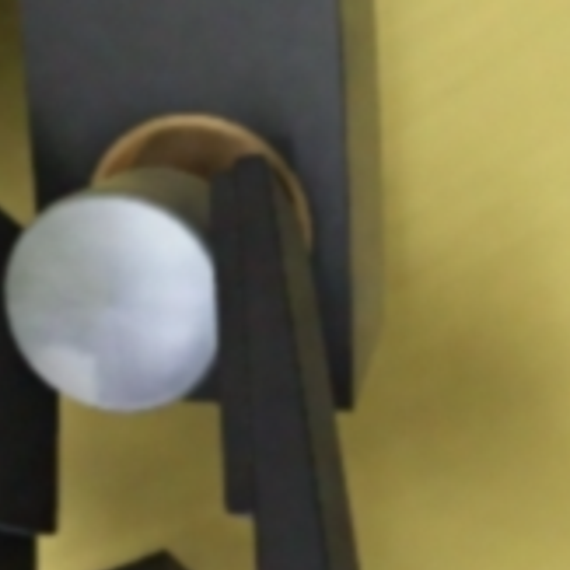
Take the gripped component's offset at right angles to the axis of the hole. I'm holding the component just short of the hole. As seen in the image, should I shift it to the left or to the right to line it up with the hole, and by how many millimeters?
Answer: To the right, 2 mm
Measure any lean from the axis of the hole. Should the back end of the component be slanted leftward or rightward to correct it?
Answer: It should be slanted leftward.
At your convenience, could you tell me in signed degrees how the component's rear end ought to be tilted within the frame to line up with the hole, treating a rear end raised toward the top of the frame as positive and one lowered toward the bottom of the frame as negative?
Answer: -6.0°
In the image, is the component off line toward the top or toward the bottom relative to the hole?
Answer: Toward the bottom
